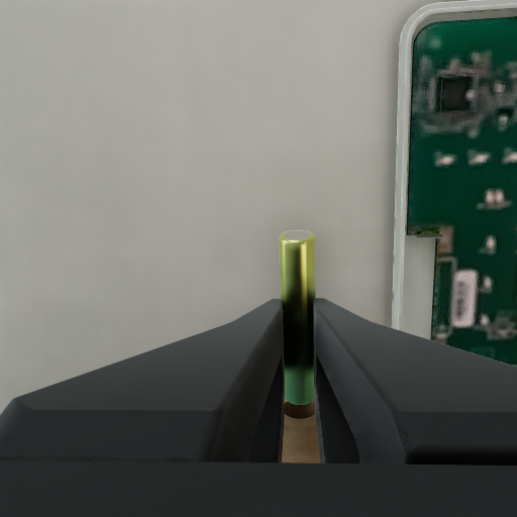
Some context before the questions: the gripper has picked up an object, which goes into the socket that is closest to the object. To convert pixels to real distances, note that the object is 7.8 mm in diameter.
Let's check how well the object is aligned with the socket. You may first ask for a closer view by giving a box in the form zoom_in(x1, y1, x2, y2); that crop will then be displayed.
zoom_in(200, 260, 450, 510)
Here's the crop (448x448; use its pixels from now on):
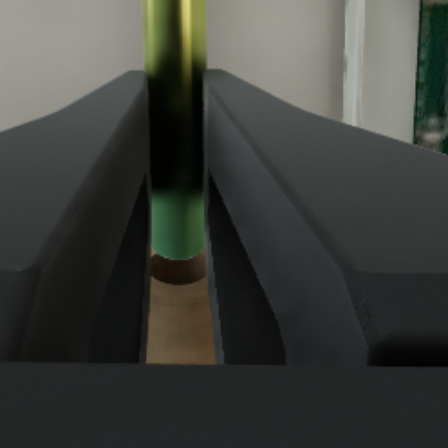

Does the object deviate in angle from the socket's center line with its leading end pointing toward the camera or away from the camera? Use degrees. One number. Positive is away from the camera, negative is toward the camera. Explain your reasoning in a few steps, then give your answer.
If it were straight, the object would be seen about 57° from end-on
It's seen about 52° from end-on
Its tail end leans 57 - 52 = 5° toward the camera, so its leading end points away from the camera
Final answer: 5

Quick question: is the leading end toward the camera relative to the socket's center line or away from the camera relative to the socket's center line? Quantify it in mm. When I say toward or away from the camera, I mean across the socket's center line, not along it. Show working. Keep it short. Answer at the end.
Leading end at [178, 248], socket at [178, 265]
Gap along the axis ≈ 6.2 mm
Pushed straight in, it lands at [179, 287]
Its miss has a component of 22.1 px toward the camera
Scale that way ≈ 4.26 px/mm
Offset = 22.1 / 4.26 = 5.2 mm
Final answer: 5.2 mm toward
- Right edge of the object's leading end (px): [207, 248]
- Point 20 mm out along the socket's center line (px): [174, 137]
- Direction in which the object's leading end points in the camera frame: [0.04, 0.93, 0.37]
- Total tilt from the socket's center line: 5°
